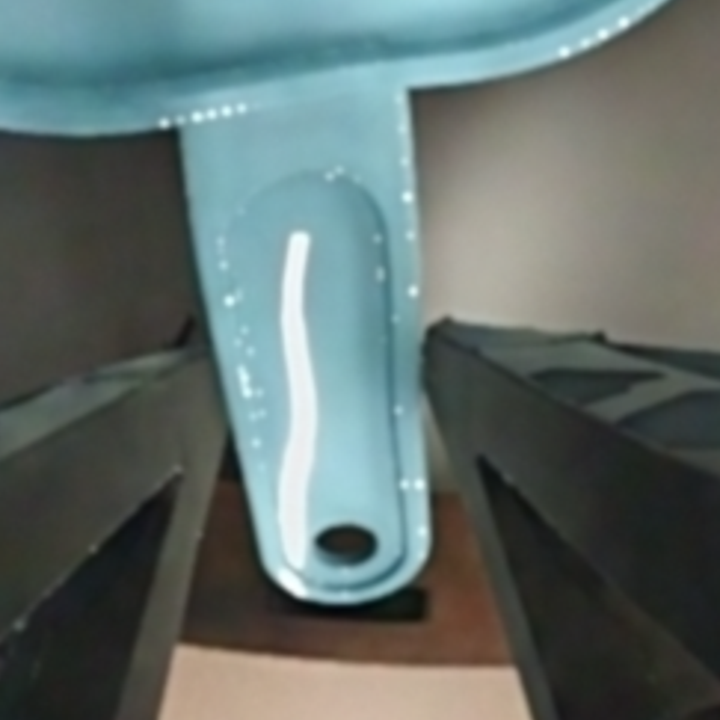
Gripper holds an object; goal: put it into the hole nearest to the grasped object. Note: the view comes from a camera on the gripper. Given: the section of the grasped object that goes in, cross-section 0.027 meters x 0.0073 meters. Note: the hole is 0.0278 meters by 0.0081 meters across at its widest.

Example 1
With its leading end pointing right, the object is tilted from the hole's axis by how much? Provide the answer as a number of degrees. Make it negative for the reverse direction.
1.3
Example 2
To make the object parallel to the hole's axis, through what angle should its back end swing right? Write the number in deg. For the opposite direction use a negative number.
1.3
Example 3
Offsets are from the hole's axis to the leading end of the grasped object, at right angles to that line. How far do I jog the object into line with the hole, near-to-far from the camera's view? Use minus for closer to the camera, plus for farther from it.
+2 mm
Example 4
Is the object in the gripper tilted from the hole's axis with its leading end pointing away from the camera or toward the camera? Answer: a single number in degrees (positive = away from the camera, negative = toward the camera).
-4.1
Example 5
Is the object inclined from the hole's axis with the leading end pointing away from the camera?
No
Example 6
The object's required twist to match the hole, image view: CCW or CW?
CW
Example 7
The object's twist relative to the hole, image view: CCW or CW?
CCW
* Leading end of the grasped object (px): (348, 589)
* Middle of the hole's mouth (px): (349, 602)
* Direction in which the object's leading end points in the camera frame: [0.10, 0.90, 0.43]
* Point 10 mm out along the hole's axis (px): (347, 571)
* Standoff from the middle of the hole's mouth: 7 mm
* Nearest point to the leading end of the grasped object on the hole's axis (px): (348, 581)
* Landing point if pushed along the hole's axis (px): (349, 609)
